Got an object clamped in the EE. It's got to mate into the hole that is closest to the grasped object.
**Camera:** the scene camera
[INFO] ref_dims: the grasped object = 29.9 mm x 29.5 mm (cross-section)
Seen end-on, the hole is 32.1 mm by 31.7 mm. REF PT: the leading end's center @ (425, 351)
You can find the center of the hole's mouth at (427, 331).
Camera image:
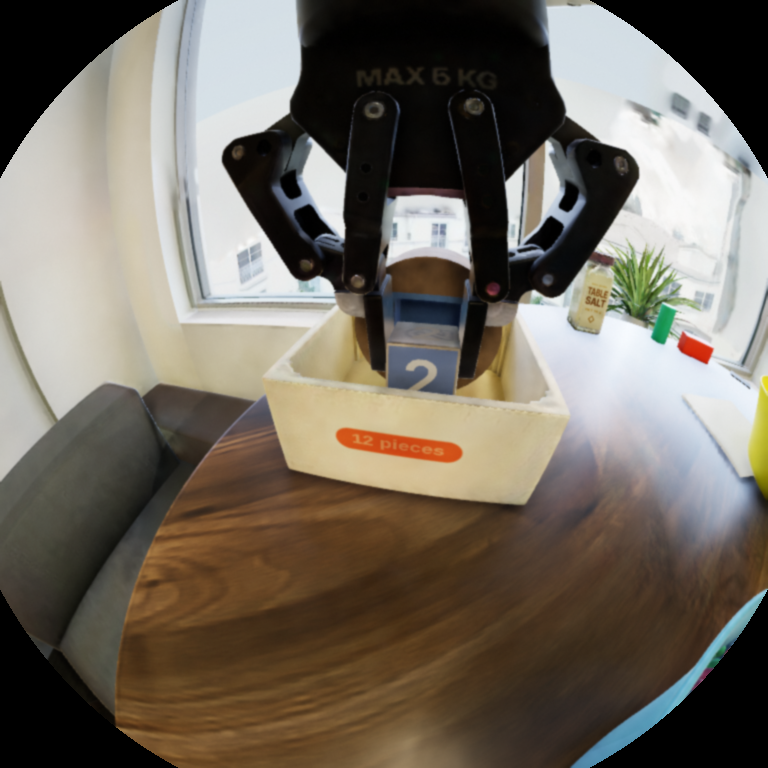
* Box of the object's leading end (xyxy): [395, 320, 458, 380]
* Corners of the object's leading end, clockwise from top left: (396, 320), (458, 325), (452, 380), (395, 374)
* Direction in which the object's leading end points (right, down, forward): [0.18, -0.48, 0.86]
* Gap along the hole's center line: 1.5 mm
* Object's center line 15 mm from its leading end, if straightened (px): (422, 366)
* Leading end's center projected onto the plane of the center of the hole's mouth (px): (425, 349)

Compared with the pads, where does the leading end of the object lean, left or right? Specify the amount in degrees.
0.1° right

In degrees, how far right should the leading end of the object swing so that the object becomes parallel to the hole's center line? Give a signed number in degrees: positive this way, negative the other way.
0.9

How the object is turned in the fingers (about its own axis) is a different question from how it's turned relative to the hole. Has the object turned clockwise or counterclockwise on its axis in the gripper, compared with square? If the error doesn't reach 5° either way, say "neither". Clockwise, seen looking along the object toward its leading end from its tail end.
neither

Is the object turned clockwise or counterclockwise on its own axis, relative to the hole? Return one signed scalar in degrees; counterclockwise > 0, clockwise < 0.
0.4

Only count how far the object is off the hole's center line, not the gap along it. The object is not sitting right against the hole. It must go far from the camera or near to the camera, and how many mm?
Near to the camera, by 9.6 mm.

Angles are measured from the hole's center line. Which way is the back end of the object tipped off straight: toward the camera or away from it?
The back end is tipped toward the camera.
